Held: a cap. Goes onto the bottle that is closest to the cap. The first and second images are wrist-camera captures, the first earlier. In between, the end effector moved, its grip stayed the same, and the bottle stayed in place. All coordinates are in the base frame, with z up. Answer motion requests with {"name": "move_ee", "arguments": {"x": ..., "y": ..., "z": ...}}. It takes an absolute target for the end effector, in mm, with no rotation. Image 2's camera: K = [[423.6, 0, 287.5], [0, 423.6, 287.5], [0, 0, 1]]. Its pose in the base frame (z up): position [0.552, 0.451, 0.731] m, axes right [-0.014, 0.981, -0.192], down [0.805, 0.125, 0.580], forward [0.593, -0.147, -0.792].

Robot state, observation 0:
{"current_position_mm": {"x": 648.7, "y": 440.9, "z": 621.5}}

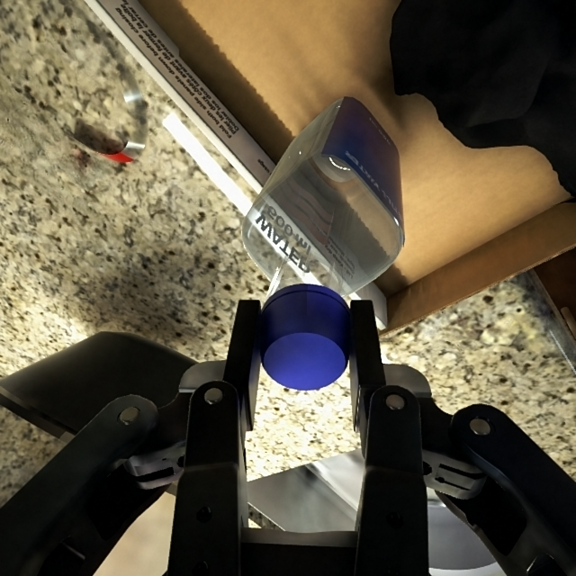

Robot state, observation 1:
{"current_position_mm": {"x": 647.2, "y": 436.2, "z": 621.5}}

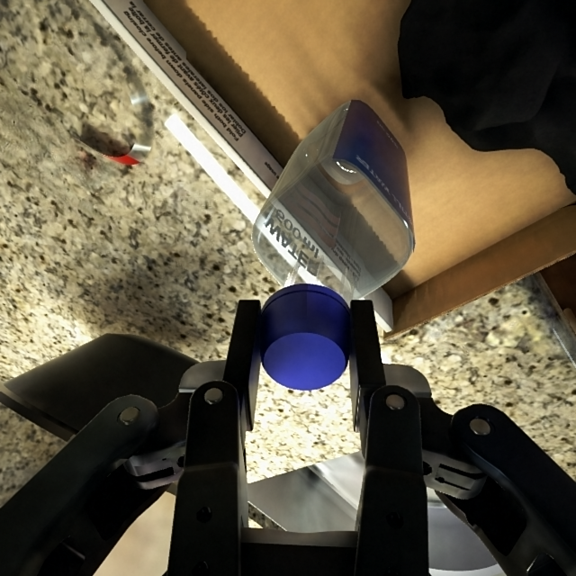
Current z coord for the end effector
621.5

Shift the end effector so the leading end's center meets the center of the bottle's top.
{"name": "move_ee", "arguments": {"x": 646.8, "y": 438.4, "z": 617.2}}

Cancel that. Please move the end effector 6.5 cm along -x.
{"name": "move_ee", "arguments": {"x": 582.2, "y": 436.2, "z": 621.5}}

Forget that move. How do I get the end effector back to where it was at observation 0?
{"name": "move_ee", "arguments": {"x": 648.7, "y": 440.9, "z": 621.5}}
